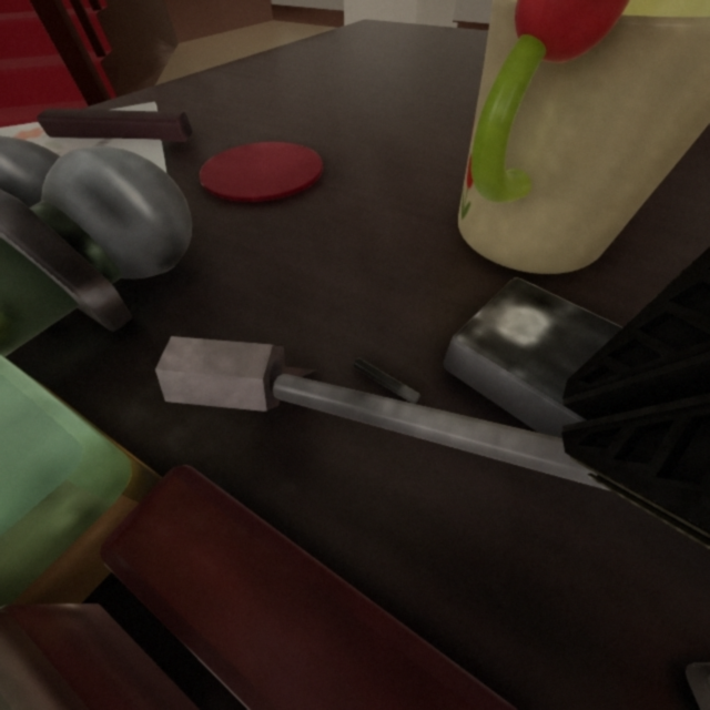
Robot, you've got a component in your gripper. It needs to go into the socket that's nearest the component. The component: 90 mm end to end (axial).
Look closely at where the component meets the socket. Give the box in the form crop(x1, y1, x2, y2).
crop(260, 290, 440, 470)
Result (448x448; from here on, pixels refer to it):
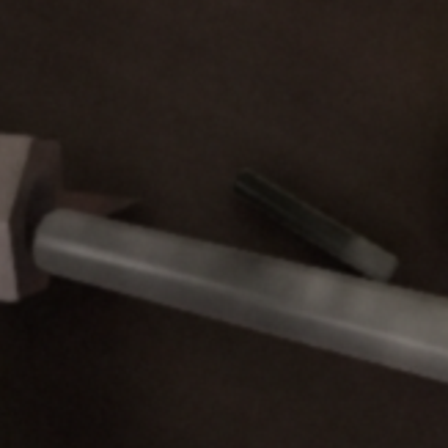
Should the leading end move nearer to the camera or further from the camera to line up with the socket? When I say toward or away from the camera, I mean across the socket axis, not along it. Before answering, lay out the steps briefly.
Leading end at (50, 238), socket at (39, 216)
Gap along the axis ≈ 1.8 mm
Pushed straight in, it lands at (32, 237)
Its miss has a component of 4.8 px nearer to the camera
Scale that way ≈ 3.16 px/mm
Offset = 4.8 / 3.16 = 1.5 mm
Answer: Further
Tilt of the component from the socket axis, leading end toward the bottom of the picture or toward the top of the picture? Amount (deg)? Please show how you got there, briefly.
Leading end at (50, 238)
30 mm back along its center line: (339, 312)
If it were straight, that would be at (355, 267)
The difference has a component of 42.5 px toward the bottom of the picture
At about 11.25 px/mm, that's 42.5 / 11.25 = 3.8 mm
Its back end leans asin(3.8 / 30) = 7° that way, so its leading end points toward the top of the picture
Answer: Up, 7°
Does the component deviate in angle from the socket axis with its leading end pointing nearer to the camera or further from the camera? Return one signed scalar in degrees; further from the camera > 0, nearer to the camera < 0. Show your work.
If it were straight, the component would be seen about 73° from end-on
It's seen about 55° from end-on
Its back end leans 73 - 55 = 18° nearer to the camera, so its leading end points further from the camera
Answer: 18
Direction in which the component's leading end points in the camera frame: [-0.90, -0.17, 0.40]
